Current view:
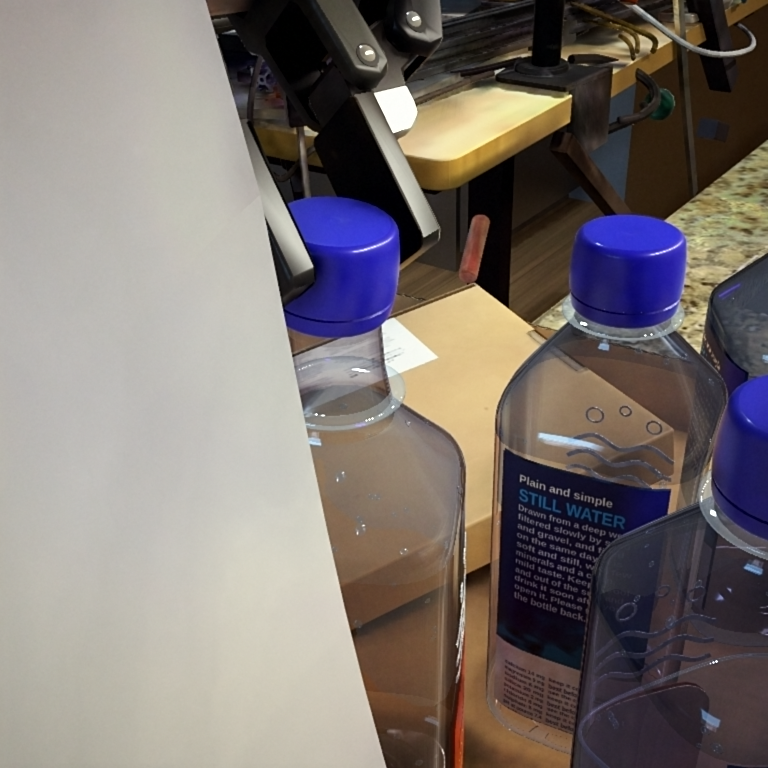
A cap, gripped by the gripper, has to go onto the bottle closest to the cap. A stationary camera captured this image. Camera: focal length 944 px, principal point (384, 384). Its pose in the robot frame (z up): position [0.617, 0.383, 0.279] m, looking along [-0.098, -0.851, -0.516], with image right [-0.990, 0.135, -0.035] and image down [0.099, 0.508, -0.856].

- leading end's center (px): (329, 306)
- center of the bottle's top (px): (333, 323)
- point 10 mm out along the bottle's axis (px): (330, 284)
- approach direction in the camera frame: [0.03, 0.86, 0.52]
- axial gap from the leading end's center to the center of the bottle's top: 5 mm
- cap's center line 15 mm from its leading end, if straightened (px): (325, 246)
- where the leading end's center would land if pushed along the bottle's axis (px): (330, 324)

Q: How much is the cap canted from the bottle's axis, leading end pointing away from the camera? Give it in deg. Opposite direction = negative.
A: +4

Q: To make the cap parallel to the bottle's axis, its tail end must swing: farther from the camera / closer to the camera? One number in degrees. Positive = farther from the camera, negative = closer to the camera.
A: +4

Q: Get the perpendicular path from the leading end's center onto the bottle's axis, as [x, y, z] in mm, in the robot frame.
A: [-0.6, -0.2, 0.0]

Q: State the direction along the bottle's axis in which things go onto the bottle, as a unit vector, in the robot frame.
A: [0.00, 0.00, -1.00]

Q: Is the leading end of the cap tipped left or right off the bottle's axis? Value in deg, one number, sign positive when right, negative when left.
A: -6

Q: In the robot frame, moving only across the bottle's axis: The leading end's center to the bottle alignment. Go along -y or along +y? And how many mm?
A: 0 mm

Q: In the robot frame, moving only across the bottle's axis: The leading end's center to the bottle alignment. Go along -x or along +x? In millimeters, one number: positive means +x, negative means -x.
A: -1
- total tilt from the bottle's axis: 8°
